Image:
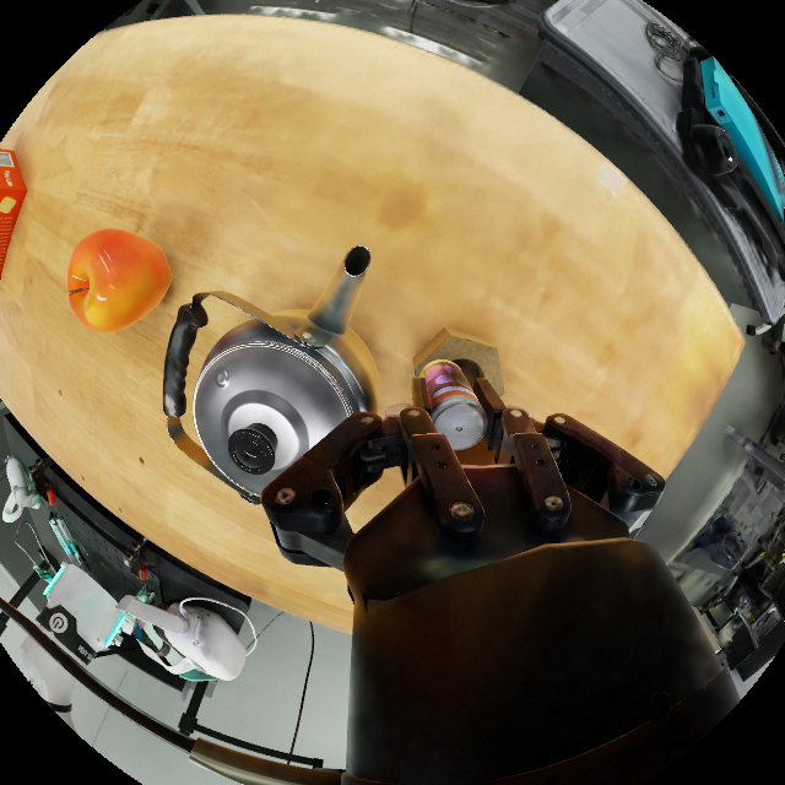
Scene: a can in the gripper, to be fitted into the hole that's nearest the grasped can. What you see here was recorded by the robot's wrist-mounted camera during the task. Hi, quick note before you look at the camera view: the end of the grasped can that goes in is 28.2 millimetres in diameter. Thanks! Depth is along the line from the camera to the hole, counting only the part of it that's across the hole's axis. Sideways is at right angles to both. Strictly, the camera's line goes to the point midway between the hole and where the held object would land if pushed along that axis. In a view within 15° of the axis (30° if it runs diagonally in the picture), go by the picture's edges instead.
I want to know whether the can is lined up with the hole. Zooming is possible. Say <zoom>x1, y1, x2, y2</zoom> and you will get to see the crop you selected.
<zoom>360, 320, 500, 460</zoom>
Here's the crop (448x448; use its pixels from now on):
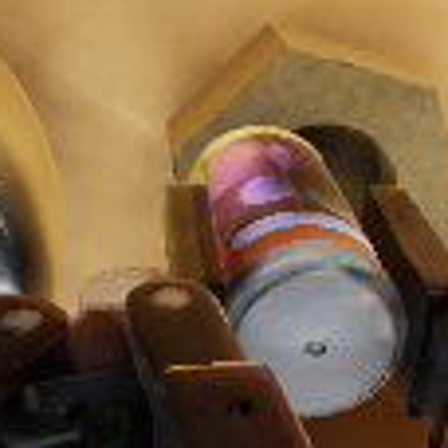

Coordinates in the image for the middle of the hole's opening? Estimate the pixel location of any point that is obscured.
(322, 198)

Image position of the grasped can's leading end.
(258, 190)

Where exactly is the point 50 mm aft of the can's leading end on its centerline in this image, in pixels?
(297, 328)

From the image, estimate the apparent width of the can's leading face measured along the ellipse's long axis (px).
143 px

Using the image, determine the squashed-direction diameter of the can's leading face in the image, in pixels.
130 px

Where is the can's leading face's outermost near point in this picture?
(228, 129)

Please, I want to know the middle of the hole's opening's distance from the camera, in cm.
20.0 cm

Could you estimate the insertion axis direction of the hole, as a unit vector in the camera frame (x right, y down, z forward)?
[0.03, -0.35, 0.93]

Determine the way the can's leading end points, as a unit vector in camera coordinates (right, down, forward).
[0.02, -0.44, 0.90]

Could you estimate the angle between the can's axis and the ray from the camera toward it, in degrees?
25°

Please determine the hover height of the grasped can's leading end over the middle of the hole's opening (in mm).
2.1 mm

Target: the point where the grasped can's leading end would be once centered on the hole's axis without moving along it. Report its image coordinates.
(324, 202)

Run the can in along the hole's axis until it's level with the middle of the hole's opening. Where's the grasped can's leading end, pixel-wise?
(256, 187)

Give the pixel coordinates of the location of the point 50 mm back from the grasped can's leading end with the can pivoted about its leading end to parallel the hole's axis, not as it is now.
(297, 300)

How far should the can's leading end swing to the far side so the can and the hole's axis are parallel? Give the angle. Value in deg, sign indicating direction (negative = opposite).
5

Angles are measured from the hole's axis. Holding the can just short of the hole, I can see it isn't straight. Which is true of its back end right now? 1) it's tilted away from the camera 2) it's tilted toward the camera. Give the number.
1

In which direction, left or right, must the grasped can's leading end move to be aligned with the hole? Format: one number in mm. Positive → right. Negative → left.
10.8

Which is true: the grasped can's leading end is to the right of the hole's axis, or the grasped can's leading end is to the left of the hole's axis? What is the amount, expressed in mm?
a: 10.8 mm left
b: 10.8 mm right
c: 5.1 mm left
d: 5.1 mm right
a

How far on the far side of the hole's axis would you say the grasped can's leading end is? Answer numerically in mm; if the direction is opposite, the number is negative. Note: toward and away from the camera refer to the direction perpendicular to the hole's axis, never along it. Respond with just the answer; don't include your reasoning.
-7.7

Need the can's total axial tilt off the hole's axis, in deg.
5°
